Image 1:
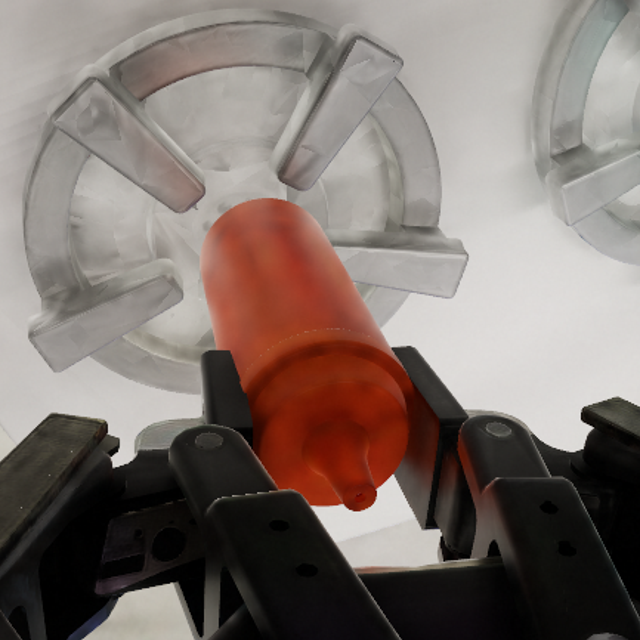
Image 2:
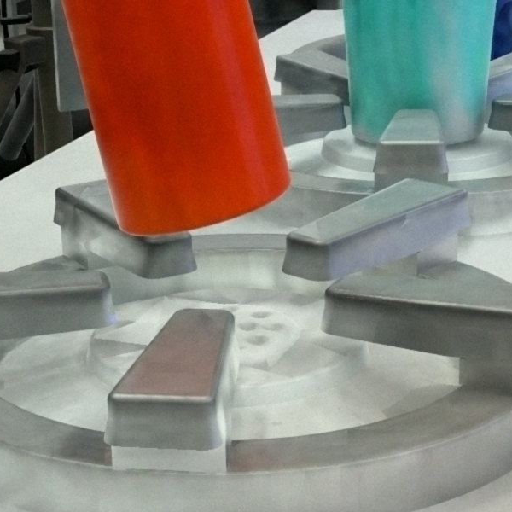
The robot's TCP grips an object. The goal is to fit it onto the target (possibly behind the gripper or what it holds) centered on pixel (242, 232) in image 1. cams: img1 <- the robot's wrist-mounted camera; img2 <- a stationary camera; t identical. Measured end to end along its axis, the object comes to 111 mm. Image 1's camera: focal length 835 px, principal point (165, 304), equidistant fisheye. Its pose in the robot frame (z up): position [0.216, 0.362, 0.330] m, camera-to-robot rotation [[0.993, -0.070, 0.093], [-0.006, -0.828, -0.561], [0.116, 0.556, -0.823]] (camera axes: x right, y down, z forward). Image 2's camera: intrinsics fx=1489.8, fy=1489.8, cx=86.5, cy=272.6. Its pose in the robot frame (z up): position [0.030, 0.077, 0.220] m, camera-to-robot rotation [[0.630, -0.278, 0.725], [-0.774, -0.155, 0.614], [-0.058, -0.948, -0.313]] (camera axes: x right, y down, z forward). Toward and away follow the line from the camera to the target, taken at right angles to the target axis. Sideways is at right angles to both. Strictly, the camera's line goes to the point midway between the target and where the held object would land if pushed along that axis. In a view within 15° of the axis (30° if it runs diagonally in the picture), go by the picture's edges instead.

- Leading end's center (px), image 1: (264, 258)
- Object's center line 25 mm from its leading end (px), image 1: (277, 292)
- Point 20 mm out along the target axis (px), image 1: (256, 266)
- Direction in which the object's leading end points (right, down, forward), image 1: [-0.03, -0.38, 0.93]
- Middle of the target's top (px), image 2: (225, 324)
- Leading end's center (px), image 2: (205, 207)
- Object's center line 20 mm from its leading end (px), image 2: (180, 111)
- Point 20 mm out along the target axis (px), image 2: (222, 229)
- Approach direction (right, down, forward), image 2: [0.06, 0.95, 0.31]
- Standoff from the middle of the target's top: 23.7 mm
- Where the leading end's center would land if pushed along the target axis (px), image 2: (209, 318)
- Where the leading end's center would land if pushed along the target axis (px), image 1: (247, 218)

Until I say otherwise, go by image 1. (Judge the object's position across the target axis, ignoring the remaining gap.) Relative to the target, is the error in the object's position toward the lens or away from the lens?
Toward the lens

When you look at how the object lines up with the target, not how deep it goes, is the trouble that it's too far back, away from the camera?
No

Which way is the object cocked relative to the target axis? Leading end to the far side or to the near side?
Far side

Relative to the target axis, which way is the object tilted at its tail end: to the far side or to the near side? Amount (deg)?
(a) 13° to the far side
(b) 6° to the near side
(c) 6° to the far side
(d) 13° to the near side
d

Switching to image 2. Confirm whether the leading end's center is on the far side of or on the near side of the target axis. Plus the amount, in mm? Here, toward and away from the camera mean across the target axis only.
3.7 mm to the far side
